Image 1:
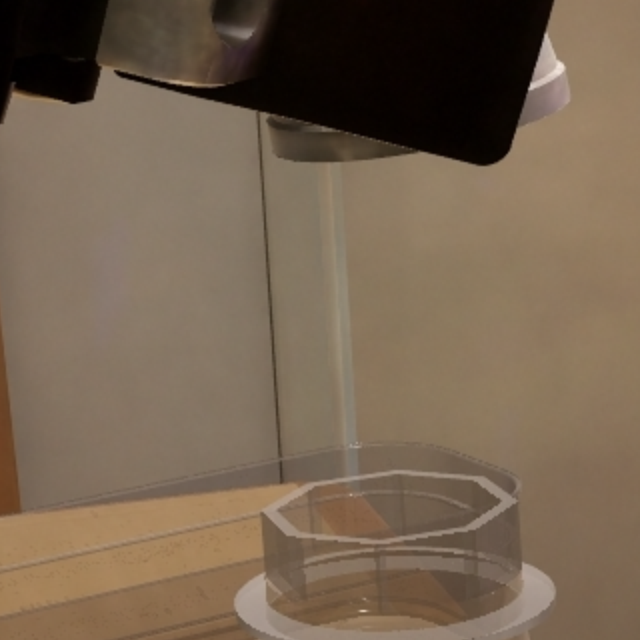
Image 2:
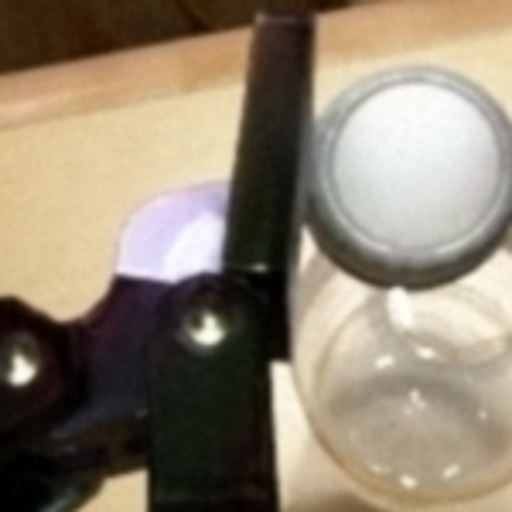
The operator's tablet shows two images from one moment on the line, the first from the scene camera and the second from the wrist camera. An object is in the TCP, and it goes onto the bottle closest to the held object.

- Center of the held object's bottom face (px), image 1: (420, 125)
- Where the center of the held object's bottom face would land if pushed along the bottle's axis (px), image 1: (439, 473)
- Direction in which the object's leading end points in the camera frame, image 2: [-0.07, 0.21, 0.97]

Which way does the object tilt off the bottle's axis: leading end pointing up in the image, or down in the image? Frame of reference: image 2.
Up

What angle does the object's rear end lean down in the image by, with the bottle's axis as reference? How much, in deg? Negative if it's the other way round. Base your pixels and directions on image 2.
8
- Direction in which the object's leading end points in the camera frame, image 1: [0.22, 0.95, 0.21]

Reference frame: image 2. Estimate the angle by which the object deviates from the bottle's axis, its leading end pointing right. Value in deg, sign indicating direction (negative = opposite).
-1

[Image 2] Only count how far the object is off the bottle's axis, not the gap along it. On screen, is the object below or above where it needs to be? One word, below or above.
above
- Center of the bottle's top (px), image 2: (465, 280)
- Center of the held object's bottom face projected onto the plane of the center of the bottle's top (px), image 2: (402, 246)
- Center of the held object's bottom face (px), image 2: (410, 180)
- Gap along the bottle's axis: 35.5 mm
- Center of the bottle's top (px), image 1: (388, 504)
